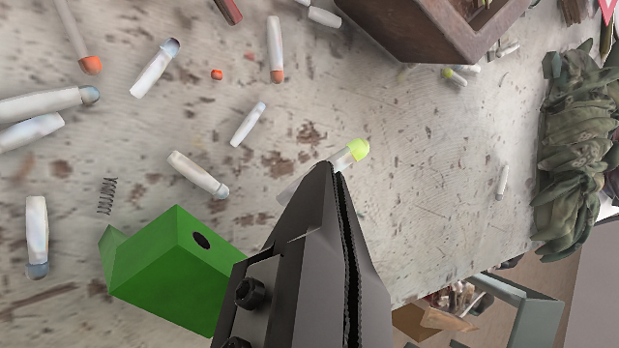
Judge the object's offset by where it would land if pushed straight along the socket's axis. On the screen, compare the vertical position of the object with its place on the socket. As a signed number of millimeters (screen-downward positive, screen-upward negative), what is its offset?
+4.2 mm
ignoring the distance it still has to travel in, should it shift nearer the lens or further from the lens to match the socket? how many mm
further from the lens, 2.8 mm
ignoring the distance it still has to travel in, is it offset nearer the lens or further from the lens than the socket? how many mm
nearer the lens, 2.8 mm
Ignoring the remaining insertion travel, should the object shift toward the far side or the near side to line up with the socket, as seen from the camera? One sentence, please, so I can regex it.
It should shift toward the far side.
